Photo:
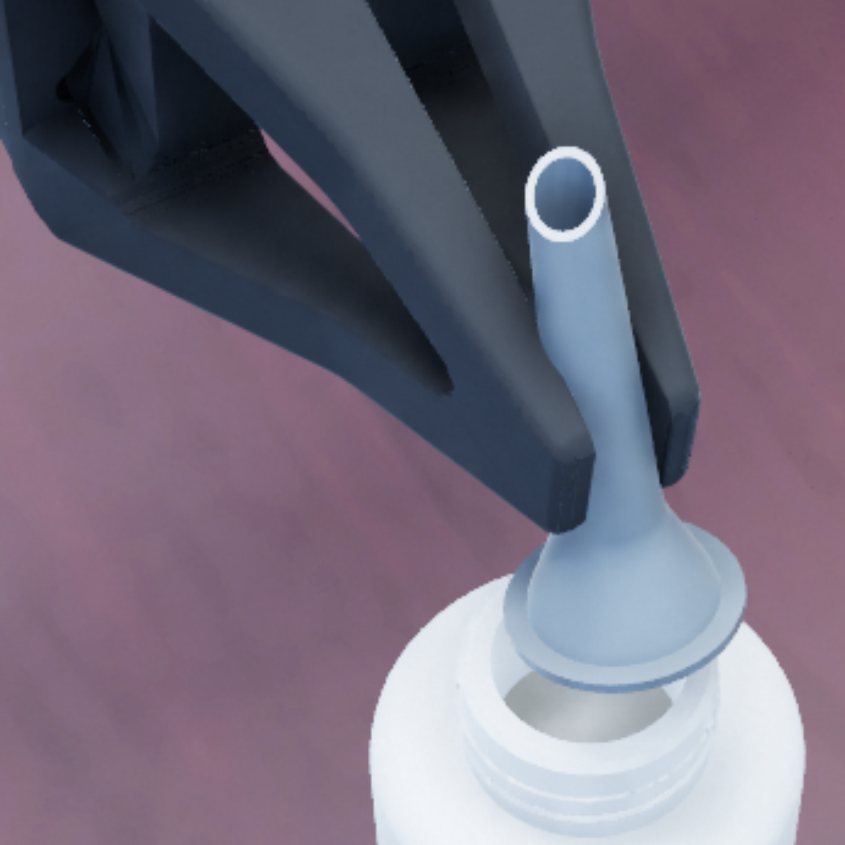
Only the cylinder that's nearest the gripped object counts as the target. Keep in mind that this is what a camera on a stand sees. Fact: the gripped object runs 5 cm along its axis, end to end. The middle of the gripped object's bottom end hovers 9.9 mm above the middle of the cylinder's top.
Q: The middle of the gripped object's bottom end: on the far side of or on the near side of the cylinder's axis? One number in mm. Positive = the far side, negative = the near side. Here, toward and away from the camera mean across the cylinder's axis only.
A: -1
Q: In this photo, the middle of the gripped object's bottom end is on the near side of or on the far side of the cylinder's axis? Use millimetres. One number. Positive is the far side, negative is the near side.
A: -1
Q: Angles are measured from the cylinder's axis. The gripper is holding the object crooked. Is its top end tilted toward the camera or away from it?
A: away
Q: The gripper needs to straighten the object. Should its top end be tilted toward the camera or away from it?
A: toward
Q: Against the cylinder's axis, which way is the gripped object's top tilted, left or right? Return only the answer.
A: left
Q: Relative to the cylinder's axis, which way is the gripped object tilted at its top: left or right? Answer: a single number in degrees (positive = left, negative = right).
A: 7
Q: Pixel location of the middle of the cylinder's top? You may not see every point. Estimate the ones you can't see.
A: x=588, y=657
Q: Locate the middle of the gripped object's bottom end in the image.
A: x=625, y=606
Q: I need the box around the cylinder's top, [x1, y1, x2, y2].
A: [458, 549, 719, 770]
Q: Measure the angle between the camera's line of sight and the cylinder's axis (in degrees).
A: 32
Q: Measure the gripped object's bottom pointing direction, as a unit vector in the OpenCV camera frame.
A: [0.14, 0.69, 0.71]
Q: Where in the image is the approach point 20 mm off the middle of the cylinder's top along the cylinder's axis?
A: x=588, y=539
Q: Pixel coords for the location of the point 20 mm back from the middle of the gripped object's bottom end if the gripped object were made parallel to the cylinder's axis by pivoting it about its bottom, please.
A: x=627, y=480
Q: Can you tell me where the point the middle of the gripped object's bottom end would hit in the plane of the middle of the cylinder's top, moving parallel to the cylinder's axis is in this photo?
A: x=623, y=663
